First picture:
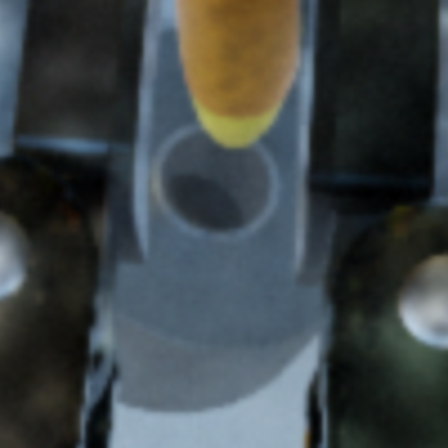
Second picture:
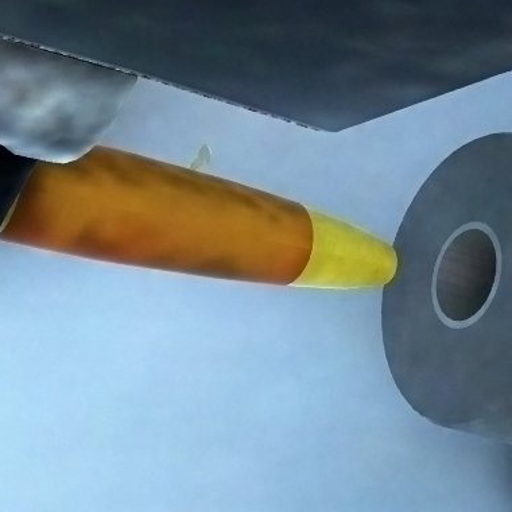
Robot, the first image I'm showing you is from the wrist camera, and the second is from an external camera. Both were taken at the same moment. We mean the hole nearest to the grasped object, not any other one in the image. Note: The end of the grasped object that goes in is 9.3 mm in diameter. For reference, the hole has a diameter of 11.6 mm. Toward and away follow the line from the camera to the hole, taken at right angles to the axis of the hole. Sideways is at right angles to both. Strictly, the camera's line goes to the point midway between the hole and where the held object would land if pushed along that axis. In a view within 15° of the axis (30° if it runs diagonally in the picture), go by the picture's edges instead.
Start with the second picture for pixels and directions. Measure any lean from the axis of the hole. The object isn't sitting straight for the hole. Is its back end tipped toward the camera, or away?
Toward

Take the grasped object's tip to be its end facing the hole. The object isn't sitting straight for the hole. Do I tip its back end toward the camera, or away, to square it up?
Away

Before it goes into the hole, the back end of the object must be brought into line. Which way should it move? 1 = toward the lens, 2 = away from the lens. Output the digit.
2

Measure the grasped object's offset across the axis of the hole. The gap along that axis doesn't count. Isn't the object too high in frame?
No

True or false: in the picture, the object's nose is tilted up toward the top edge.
True

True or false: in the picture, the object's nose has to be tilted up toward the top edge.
False

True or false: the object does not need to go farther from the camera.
True
